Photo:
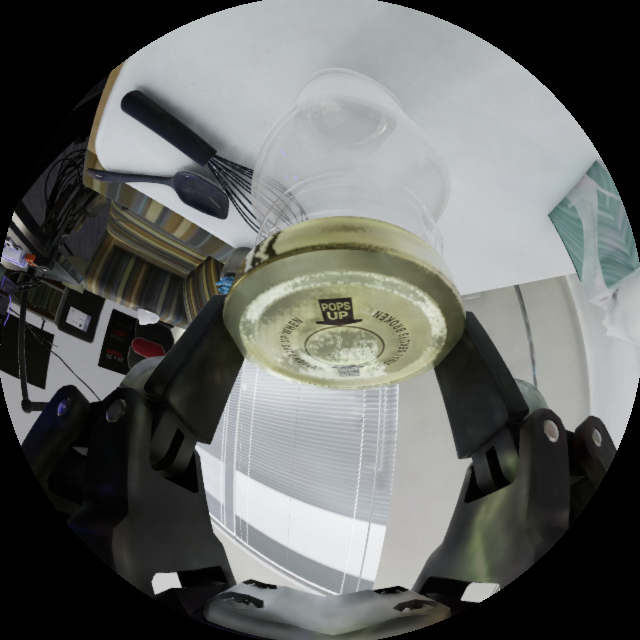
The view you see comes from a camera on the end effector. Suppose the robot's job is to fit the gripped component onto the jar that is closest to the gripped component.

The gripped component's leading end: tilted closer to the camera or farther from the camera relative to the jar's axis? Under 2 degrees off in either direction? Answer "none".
Farther

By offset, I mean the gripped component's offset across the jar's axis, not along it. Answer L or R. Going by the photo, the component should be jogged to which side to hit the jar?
R

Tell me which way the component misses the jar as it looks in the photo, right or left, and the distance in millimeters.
Left, 1 millimeter

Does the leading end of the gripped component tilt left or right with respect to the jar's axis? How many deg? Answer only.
0.7 degrees left
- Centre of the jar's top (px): [348, 280]
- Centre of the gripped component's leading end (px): [343, 318]
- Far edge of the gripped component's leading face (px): [343, 366]
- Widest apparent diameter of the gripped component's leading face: 221 px
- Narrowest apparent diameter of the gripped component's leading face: 151 px
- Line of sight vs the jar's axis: 59.1 degrees
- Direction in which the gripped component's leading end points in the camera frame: [0.08, -0.80, 0.60]
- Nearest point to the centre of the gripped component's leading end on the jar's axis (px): [348, 318]
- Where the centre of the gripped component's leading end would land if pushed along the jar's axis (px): [344, 280]
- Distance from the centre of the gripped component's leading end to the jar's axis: 1 mm
